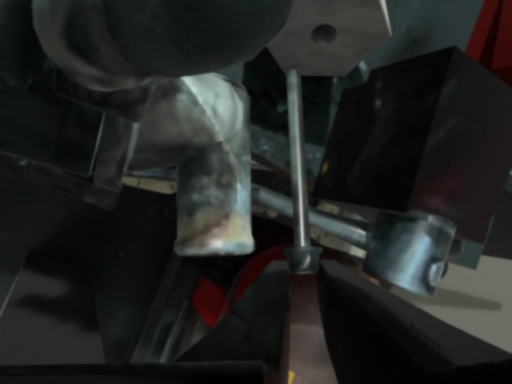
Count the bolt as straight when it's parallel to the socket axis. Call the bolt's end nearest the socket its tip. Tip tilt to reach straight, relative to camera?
10° away from the camera.
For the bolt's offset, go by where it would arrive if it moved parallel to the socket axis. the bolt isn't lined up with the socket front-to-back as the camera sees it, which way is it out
forward, toward the camera
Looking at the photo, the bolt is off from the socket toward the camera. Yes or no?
Yes
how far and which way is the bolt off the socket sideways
10.3 mm left
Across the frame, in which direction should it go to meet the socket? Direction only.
right
